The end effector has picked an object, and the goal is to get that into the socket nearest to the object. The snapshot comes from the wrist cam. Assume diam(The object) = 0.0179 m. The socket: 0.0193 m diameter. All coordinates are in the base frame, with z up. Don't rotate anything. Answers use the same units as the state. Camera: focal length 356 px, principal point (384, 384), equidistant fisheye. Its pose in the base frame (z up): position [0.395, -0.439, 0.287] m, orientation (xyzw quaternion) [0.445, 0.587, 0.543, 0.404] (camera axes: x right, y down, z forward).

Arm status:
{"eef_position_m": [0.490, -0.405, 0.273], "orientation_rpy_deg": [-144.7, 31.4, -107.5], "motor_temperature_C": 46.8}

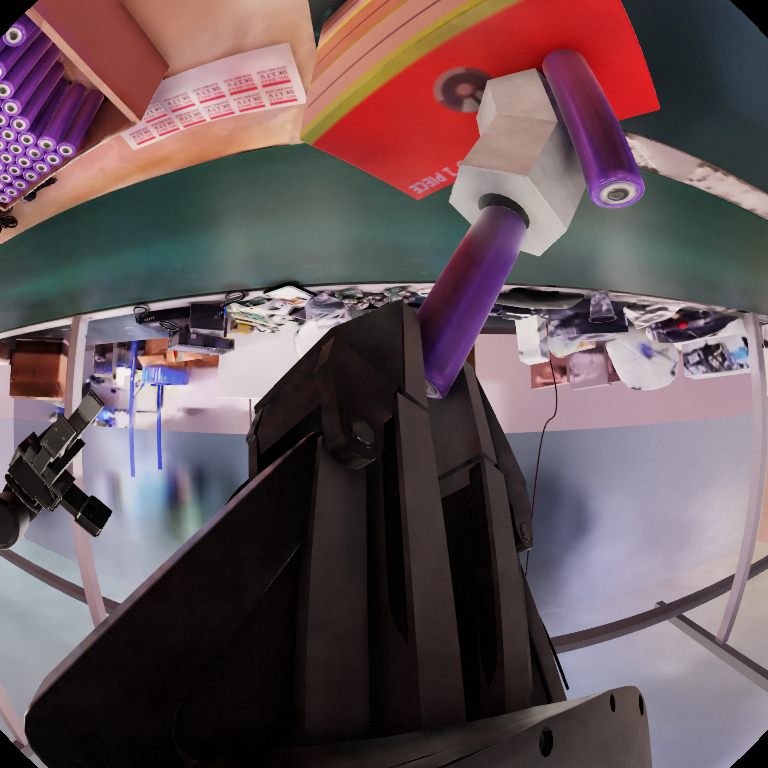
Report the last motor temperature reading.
46.8 C
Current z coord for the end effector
0.273
